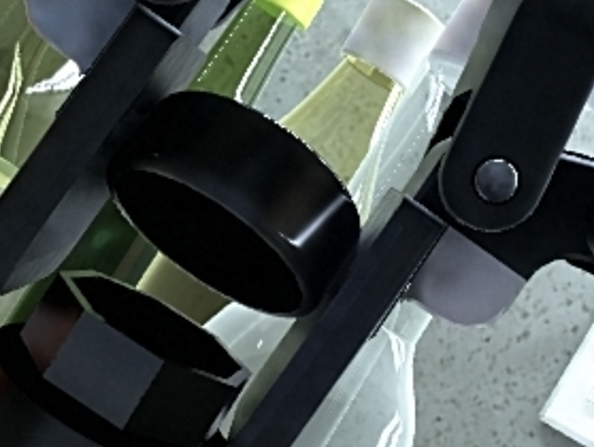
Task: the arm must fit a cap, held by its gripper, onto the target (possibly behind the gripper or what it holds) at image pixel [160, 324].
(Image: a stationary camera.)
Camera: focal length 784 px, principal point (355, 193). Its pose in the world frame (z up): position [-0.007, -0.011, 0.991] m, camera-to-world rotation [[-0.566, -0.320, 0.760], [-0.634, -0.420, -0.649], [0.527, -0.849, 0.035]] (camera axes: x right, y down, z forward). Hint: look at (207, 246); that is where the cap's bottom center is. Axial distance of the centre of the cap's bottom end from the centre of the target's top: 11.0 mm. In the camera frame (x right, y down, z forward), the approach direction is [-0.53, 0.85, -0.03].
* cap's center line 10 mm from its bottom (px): (249, 188)
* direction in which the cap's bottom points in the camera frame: [-0.48, 0.74, -0.47]
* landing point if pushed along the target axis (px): (161, 319)
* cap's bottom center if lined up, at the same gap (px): (207, 249)
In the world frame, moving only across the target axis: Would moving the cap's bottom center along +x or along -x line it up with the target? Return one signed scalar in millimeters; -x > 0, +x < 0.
2.5
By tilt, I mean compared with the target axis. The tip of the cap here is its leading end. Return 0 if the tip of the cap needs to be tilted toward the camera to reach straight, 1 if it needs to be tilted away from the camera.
1
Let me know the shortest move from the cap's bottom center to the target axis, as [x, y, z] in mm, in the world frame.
[-2.5, 1.4, 0.0]
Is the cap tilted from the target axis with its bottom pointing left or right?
left
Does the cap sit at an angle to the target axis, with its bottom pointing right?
no
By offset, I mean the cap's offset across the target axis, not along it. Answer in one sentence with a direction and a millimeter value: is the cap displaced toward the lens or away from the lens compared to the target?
It is displaced 2.9 mm away from the lens.
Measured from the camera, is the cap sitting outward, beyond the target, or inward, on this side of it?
Outward
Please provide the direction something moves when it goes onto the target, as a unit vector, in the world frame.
[0.00, 0.00, -1.00]
